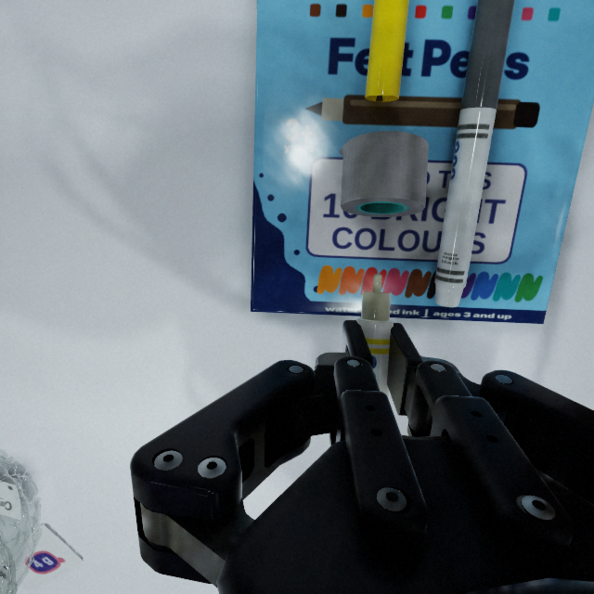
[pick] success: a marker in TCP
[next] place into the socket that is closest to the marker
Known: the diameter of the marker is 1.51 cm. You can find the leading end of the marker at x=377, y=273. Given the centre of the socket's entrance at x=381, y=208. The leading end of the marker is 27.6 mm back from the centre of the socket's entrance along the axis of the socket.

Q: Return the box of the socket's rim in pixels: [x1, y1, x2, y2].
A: [360, 202, 403, 213]
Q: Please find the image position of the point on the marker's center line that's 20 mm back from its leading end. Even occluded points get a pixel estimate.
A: x=374, y=321
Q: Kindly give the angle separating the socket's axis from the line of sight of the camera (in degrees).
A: 76
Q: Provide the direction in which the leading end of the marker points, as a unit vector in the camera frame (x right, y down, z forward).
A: [0.05, -1.00, -0.06]
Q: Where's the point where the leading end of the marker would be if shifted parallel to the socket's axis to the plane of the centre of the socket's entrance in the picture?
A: x=381, y=206
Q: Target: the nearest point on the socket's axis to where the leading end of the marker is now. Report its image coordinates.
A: x=378, y=274
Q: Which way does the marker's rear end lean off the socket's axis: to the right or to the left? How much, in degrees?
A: 1° left
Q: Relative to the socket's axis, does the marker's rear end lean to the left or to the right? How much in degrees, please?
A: 1° left
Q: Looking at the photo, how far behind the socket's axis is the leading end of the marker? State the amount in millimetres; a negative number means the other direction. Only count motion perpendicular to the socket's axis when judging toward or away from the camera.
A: -3.3
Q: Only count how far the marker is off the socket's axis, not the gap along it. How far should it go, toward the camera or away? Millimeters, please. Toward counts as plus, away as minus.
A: -3.3 mm
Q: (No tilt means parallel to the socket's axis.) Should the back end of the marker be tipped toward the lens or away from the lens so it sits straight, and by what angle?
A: Toward the lens, 4°
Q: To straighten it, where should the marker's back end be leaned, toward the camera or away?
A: It should be leaned toward the camera.
